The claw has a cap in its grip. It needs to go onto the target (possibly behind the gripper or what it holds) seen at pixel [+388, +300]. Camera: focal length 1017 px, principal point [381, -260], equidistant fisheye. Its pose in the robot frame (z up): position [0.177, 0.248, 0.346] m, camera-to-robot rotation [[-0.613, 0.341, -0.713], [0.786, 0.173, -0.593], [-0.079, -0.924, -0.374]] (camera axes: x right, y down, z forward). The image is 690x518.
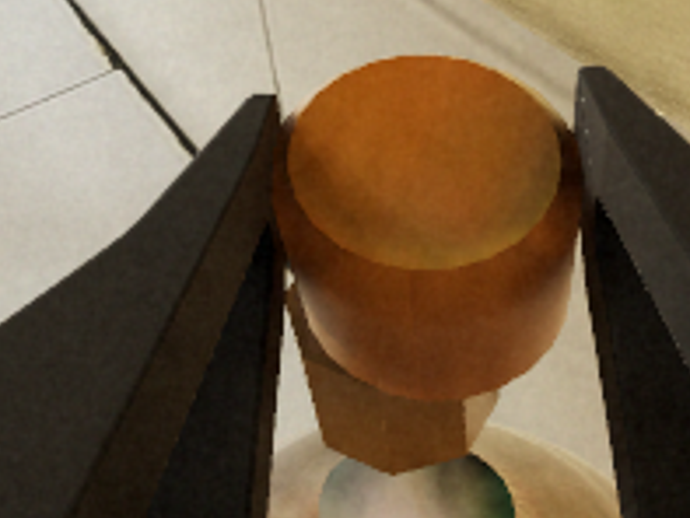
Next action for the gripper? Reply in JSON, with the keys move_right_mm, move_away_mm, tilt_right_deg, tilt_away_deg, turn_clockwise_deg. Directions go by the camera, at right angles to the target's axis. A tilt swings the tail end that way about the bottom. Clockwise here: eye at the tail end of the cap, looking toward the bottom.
{"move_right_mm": -6.2, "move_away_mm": 3.1, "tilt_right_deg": -2, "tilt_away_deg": 9, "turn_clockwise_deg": 0}
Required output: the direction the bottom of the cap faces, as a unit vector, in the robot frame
[-0.09, -0.14, -0.99]
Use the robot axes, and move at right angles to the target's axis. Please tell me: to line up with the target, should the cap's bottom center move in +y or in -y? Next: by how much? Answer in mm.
7 mm -y
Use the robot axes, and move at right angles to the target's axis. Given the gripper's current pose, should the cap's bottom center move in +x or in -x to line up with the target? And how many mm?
2 mm +x
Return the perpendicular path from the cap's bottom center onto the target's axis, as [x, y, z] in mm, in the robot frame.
[1.8, -6.7, 0.0]
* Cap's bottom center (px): [435, 282]
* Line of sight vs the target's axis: 37°
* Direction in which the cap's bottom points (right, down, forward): [0.03, 0.86, 0.51]
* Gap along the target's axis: 7 mm
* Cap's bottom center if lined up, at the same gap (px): [384, 268]
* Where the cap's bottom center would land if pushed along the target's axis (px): [438, 313]
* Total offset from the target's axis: 7 mm
